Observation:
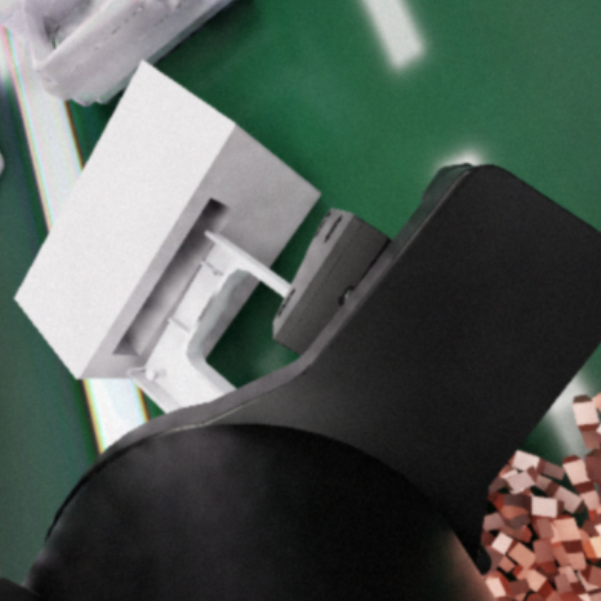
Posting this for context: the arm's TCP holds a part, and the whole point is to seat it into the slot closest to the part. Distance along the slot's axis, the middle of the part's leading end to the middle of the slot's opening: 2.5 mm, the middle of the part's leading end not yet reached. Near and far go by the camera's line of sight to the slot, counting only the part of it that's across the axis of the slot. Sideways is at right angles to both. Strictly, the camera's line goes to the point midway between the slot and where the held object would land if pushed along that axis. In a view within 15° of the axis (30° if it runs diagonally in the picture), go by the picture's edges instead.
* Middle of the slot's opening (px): (172, 283)
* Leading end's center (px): (172, 306)
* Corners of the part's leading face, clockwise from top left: (206, 230), (221, 235), (143, 372), (125, 374)
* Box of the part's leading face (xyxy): [125, 230, 221, 374]
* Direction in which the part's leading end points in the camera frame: [-0.72, -0.59, 0.37]
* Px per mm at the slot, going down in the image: 2.7
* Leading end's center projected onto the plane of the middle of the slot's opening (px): (168, 302)
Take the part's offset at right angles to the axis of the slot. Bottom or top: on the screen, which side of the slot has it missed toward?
bottom
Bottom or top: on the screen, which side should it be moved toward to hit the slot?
top
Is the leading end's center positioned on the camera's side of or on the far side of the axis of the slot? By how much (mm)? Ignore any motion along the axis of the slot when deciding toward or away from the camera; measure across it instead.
7 mm to the far side
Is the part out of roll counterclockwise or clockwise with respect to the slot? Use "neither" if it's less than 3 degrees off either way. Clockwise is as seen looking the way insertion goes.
neither
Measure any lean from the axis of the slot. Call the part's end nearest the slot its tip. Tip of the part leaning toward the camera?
Yes
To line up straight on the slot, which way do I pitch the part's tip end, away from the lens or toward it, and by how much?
Away from the lens, 3.9°
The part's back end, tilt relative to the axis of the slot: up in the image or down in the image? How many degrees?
4.9 degrees up
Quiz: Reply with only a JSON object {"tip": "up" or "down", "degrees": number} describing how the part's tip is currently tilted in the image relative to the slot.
{"tip": "down", "degrees": 4.9}
